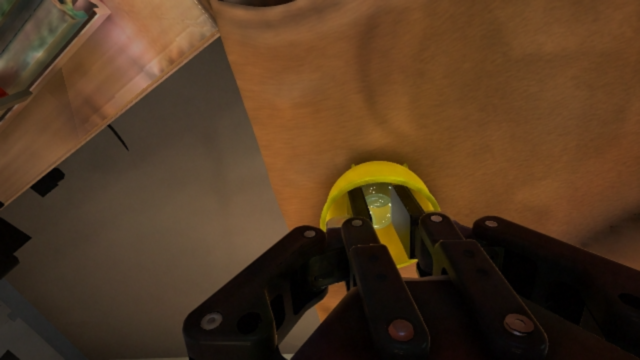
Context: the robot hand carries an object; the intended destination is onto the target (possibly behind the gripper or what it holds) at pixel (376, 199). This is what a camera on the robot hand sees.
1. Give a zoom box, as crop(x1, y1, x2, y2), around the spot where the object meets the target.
crop(330, 160, 430, 260)
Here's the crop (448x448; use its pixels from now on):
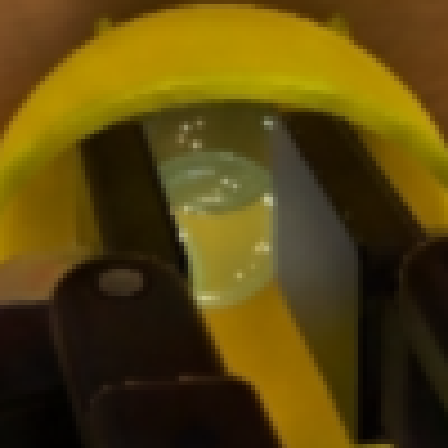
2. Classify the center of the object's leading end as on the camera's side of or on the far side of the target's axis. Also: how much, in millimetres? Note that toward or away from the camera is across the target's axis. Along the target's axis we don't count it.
Far side, 3 mm
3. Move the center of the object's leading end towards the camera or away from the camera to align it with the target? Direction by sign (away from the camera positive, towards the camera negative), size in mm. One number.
-3
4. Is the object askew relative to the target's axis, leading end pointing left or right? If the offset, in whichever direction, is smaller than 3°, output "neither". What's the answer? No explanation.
Left
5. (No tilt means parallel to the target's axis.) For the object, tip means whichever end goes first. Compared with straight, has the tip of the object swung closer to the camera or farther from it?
farther
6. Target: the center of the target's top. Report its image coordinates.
(209, 175)
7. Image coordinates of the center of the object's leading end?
(201, 221)
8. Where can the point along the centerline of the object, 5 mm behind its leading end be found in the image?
(209, 240)
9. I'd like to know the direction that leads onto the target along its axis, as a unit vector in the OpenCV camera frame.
[0.08, -0.53, 0.84]
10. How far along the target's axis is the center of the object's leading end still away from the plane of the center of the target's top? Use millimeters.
6 mm
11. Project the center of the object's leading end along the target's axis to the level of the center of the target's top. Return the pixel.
(198, 194)
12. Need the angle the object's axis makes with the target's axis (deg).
13°
